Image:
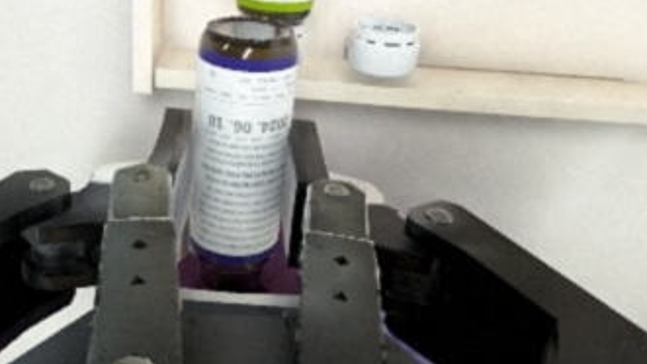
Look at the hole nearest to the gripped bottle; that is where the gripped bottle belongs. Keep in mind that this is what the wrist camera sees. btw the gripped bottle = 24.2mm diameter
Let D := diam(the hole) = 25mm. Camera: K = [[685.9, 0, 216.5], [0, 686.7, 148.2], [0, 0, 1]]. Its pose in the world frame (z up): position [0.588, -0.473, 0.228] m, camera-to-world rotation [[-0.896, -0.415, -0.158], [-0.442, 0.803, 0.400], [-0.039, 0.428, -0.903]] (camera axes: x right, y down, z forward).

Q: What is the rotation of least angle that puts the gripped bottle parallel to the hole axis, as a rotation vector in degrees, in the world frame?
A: [0, 0, 1]

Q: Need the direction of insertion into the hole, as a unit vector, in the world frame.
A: [-0.40, 0.92, 0.00]

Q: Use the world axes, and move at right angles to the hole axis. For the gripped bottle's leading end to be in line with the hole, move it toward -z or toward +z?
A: +z

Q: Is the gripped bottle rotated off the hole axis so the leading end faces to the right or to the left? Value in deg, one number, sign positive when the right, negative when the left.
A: -1

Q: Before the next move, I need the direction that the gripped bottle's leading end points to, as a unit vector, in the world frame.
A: [-0.39, 0.92, -0.01]

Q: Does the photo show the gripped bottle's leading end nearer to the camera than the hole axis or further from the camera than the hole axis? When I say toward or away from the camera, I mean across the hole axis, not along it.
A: further
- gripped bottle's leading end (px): [230, 271]
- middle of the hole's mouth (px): [228, 302]
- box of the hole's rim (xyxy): [182, 274, 274, 333]
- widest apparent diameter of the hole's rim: 92 px
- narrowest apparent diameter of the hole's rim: 58 px
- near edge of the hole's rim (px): [226, 333]
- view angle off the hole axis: 52°
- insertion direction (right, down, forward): [-0.05, 0.90, 0.43]

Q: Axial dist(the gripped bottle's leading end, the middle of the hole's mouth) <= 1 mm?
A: no
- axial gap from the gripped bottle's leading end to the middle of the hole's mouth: 4 mm
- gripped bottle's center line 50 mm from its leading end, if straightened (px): [240, 105]
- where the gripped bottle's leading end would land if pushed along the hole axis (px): [229, 282]
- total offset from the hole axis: 9 mm
